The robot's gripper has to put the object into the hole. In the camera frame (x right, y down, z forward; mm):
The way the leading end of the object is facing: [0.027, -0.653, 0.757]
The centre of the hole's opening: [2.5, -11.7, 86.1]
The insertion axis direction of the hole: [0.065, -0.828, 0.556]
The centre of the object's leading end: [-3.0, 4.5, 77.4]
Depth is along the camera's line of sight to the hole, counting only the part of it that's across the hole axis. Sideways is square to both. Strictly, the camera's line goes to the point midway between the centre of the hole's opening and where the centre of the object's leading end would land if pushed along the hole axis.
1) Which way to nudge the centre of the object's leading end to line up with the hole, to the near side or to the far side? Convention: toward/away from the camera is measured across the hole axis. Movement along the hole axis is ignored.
Near side

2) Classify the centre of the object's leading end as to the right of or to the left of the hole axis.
Left

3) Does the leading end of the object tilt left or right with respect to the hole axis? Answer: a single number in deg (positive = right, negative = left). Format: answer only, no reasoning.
-1

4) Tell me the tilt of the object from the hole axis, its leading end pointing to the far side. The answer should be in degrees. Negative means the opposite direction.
15
